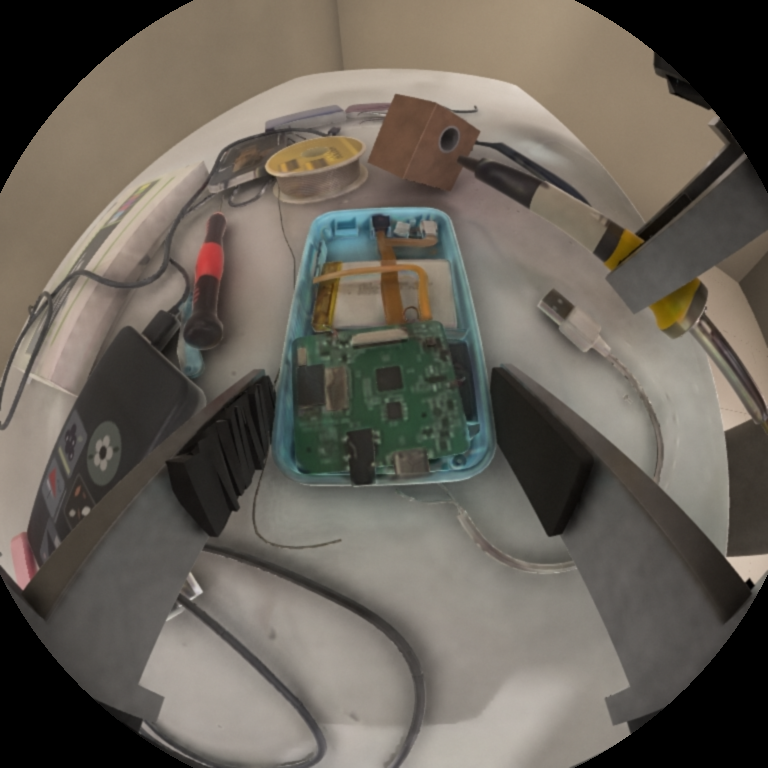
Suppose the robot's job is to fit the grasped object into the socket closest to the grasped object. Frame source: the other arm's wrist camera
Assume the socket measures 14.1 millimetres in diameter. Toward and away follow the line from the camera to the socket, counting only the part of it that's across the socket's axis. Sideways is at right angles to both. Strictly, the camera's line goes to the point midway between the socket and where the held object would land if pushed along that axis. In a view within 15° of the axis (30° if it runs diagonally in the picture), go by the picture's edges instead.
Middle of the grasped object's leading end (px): [460, 159]
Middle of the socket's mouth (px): [449, 139]
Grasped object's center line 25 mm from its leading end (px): [502, 177]
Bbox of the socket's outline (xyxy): [440, 128, 458, 150]
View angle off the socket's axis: 53°
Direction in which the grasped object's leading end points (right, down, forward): [-0.71, -0.63, 0.31]
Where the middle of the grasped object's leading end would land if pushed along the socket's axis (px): [445, 153]
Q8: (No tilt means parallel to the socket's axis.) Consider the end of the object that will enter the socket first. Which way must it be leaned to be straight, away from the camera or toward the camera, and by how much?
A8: Away from the camera, 6°
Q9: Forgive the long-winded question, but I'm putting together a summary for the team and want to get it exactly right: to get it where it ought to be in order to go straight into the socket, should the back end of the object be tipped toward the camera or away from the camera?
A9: Toward
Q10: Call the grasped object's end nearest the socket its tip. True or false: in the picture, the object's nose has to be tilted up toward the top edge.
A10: True
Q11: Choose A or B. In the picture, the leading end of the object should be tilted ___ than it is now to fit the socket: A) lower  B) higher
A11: B
